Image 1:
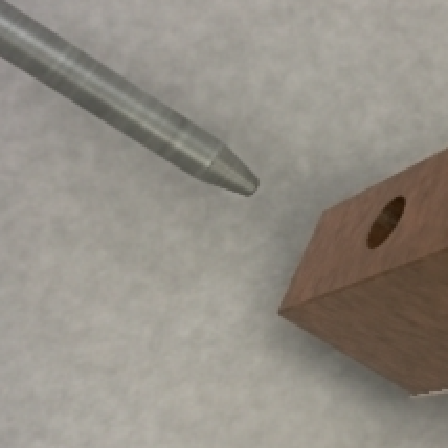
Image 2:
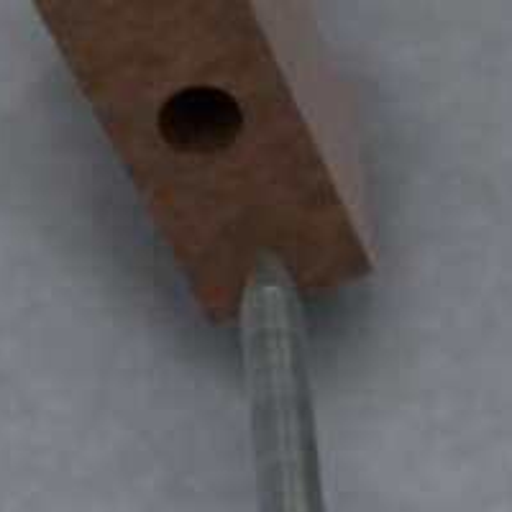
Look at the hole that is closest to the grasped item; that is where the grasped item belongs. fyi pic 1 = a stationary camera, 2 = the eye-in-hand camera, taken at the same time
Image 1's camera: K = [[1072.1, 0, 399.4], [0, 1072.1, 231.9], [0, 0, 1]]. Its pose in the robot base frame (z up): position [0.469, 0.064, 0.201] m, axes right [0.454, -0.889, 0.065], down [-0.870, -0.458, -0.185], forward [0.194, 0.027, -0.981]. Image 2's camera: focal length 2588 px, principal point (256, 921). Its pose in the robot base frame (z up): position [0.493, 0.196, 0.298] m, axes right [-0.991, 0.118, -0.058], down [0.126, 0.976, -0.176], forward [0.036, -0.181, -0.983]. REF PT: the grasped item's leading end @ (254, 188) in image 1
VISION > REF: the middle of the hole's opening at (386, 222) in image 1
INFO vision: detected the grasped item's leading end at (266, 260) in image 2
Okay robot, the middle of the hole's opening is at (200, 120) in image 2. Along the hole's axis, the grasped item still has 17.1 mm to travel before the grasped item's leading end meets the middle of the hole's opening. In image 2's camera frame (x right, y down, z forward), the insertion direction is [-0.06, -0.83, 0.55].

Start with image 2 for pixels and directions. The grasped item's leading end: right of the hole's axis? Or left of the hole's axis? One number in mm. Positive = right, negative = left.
5.3
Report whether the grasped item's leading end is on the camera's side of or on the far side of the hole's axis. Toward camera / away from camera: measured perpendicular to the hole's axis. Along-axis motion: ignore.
far side
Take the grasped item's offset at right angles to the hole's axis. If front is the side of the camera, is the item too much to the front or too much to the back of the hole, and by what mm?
Too much to the back, 3.4 mm.
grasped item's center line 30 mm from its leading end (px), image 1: (51, 59)
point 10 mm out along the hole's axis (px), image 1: (326, 183)
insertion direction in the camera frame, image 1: [0.78, 0.51, 0.36]
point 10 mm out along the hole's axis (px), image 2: (205, 188)
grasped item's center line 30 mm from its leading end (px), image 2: (288, 487)
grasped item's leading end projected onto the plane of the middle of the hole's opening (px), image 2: (255, 143)
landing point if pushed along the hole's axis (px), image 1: (357, 254)
